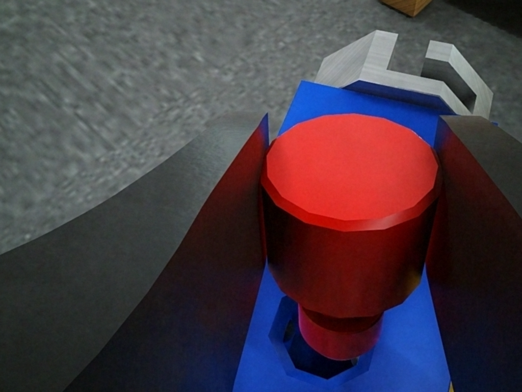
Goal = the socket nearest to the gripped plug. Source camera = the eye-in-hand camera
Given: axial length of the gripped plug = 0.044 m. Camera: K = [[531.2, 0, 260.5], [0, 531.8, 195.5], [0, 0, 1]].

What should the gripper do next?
Tilt the gripped plug's upper end 16° toward the viewer, pivoting on its lower end. Move the gripped plug 3 mm to the left and 2 mm away from the viewer. Then push it straight in.
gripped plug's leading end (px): (339, 333)
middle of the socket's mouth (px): (323, 332)
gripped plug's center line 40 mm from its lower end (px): (348, 181)
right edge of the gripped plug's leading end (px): (373, 337)
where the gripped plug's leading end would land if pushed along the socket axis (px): (337, 343)
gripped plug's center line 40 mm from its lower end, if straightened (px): (351, 245)
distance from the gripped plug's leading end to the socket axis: 4 mm
